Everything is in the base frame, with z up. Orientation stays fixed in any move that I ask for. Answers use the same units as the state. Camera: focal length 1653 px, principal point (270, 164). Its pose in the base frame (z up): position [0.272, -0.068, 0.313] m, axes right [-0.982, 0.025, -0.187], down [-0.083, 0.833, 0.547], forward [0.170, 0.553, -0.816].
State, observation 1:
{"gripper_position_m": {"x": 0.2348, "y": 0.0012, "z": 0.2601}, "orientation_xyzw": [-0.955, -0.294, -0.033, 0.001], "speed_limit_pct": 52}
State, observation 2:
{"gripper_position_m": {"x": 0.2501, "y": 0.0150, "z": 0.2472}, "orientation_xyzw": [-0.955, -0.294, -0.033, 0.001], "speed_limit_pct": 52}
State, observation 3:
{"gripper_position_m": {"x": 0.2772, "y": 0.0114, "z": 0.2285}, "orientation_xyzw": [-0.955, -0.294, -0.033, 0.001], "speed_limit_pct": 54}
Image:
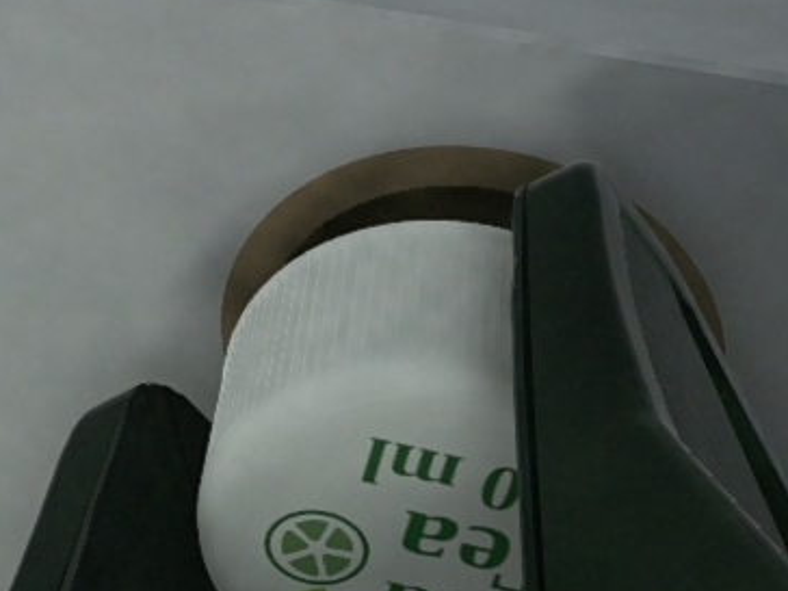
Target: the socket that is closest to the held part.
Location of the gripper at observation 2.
{"x": 0.2501, "y": 0.0150, "z": 0.2472}
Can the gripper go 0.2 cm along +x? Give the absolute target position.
{"x": 0.2792, "y": 0.0114, "z": 0.2285}
